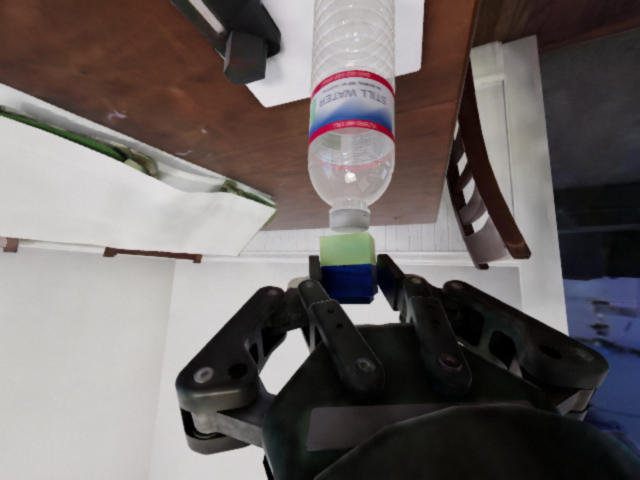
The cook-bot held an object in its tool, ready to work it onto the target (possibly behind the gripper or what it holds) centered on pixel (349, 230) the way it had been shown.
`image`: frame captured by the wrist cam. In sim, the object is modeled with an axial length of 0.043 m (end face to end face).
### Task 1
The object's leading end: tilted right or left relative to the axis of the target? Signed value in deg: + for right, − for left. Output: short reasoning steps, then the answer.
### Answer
Leading end at (348, 237)
30 mm back along its center line: (350, 282)
If it were straight, that would be at (347, 282)
The difference has a component of 3.3 px right
At about 1.51 px/mm, that's 3.3 / 1.51 = 2.2 mm
Its tail end leans asin(2.2 / 30) = 4° that way, so its leading end points left
Final answer: -4
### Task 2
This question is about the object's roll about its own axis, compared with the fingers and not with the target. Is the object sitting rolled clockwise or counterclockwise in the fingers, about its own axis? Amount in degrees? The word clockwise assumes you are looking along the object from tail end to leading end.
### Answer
Counterclockwise, 22°
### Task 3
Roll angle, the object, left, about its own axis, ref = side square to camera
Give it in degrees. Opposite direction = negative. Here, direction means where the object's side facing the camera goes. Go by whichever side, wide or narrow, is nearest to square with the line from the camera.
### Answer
12
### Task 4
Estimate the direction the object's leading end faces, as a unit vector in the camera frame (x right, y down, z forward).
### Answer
[-0.04, -0.99, 0.15]
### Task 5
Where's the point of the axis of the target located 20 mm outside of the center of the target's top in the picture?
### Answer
(348, 258)
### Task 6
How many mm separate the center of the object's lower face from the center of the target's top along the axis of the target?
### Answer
6.2 mm
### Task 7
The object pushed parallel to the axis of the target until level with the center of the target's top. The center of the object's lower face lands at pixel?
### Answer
(348, 228)
